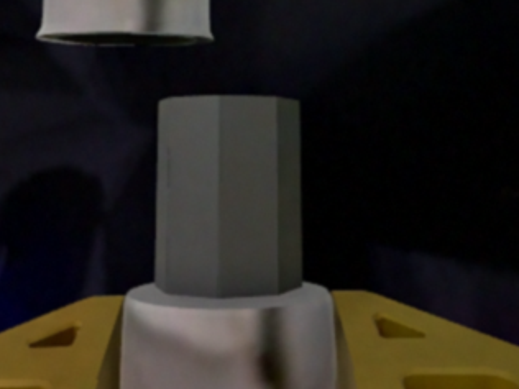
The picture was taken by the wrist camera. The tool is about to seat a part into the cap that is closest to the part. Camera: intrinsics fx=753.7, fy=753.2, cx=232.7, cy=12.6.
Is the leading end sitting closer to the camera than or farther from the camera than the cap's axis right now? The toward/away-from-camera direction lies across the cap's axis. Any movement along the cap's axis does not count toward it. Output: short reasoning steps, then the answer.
Leading end at (228, 100), cap at (126, 39)
Gap along the axis ≈ 8.0 mm
Pushed straight in, it lands at (228, 35)
Its miss has a component of 5.0 px closer to the camera
Scale that way ≈ 0.64 px/mm
Offset = 5.0 / 0.64 = 7.8 mm
Answer: closer

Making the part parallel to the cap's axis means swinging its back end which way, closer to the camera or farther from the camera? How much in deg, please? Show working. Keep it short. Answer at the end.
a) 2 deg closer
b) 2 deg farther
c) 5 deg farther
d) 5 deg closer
If it were straight, the part would be seen about 90° from end-on
It's seen about 85° from end-on
Its back end leans 90 - 85 = 5° closer to the camera, so its leading end points farther from the camera
Answer: c
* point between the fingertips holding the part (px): (229, 317)
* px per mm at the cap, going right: 7.5
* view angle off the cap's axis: 85 deg
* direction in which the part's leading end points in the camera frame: [-0.01, -0.98, 0.20]
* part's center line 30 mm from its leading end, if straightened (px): (227, 354)
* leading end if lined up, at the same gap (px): (125, 99)
